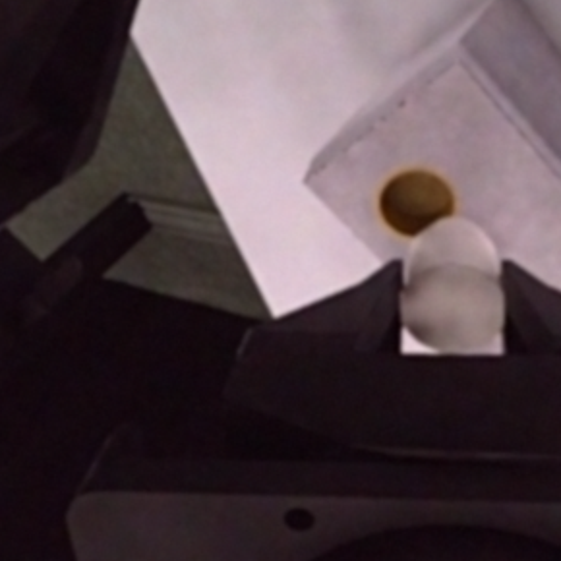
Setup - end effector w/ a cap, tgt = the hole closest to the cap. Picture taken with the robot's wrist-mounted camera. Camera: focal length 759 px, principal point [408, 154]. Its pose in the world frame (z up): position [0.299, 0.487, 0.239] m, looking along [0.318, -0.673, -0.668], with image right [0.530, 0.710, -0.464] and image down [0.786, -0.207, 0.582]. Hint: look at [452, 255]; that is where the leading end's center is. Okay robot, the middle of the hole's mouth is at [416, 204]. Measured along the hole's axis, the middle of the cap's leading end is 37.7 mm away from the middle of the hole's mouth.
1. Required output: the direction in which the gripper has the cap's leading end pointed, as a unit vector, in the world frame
[0.01, -0.50, -0.87]

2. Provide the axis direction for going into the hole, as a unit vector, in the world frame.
[0.00, -0.50, -0.87]

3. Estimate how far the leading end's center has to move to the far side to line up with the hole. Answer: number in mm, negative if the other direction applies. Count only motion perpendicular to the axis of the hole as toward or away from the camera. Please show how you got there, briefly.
Leading end at [452, 255], hole at [416, 204]
Gap along the axis ≈ 37.7 mm
Pushed straight in, it lands at [452, 195]
Its miss has a component of 11.2 px to the near side
Scale that way ≈ 2.72 px/mm
Offset = 11.2 / 2.72 = 4.1 mm
Answer: 4.1

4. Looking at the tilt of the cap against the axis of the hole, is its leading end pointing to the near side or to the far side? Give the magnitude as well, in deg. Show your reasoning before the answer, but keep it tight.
Leading end at [452, 255]
20 mm back along its center line: [452, 295]
If it were straight, that would be at [452, 296]
The difference has a component of 0.8 px to the near side
At about 3.28 px/mm, that's 0.8 / 3.28 = 0.2 mm
Its rear end leans asin(0.2 / 20) = 1° that way, so its leading end points to the far side
Answer: 1° to the far side

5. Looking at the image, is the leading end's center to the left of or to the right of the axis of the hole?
right

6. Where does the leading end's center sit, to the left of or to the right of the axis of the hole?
right

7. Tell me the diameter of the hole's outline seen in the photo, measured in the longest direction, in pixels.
76

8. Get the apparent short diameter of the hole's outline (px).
67

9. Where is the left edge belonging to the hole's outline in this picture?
[379, 203]

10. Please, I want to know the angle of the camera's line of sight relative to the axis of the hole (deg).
28

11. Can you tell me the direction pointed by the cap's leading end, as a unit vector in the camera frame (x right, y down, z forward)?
[0.05, -0.39, 0.92]
